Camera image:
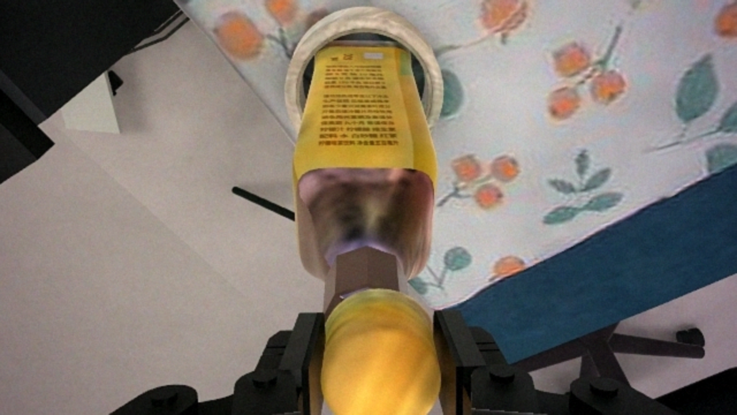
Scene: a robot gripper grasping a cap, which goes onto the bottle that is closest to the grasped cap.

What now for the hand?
Tilt the cap's tail end 16 deg further from the camera, pivoting on its leading end. Move the cap 0.35 cm to the left. Then slide it straight on.

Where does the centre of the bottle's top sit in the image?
(366, 317)

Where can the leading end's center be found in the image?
(379, 339)

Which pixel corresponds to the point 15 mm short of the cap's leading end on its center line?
(380, 369)

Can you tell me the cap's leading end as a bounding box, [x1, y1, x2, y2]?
[323, 288, 435, 388]

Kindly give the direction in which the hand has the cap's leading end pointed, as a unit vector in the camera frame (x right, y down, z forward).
[0.00, -0.28, 0.96]

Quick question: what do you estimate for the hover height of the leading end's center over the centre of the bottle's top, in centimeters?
0.92

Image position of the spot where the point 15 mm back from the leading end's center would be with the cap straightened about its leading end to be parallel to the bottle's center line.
(381, 381)

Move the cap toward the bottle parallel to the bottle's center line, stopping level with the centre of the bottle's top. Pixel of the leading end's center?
(378, 317)

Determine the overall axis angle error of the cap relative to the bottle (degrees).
16
